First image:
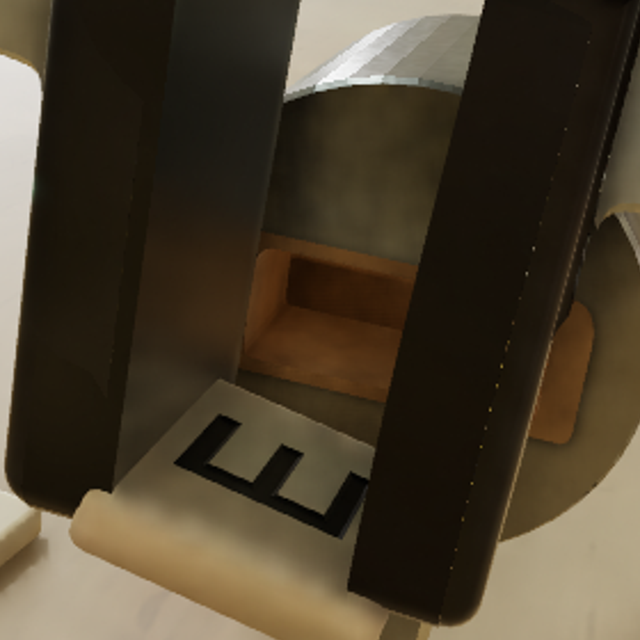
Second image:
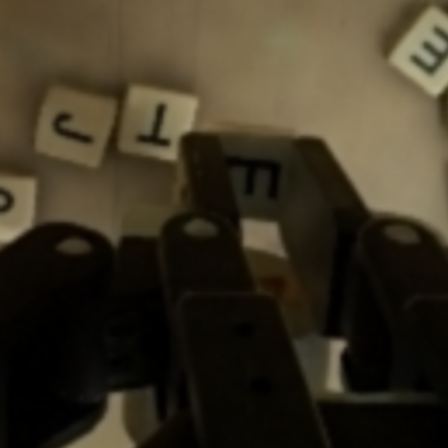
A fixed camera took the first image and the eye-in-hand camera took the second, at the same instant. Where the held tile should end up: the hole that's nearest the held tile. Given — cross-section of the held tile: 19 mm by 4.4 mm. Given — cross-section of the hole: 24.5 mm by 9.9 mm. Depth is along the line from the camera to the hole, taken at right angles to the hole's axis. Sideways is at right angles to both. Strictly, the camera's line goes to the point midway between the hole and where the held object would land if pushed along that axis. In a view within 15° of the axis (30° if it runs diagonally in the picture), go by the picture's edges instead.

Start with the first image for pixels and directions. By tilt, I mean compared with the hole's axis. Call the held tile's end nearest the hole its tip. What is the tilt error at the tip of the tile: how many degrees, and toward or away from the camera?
4° away from the camera
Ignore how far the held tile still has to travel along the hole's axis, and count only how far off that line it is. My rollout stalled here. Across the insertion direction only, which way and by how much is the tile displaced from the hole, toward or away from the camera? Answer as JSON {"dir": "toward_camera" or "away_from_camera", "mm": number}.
{"dir": "away_from_camera", "mm": 3.7}
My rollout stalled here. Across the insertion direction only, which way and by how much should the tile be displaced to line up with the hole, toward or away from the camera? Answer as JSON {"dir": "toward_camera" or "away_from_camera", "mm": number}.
{"dir": "toward_camera", "mm": 3.7}
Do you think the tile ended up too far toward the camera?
No
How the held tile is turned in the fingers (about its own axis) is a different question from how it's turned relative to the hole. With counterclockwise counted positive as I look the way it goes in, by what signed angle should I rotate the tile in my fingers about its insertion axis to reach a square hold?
9°
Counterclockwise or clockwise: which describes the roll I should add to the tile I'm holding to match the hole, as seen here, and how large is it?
Counterclockwise, 12°.
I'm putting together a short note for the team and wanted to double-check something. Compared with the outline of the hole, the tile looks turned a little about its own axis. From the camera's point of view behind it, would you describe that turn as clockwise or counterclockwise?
Clockwise
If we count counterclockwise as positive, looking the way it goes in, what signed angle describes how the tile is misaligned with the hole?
-12°
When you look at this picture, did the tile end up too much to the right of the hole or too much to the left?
left
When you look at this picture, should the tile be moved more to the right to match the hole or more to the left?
right
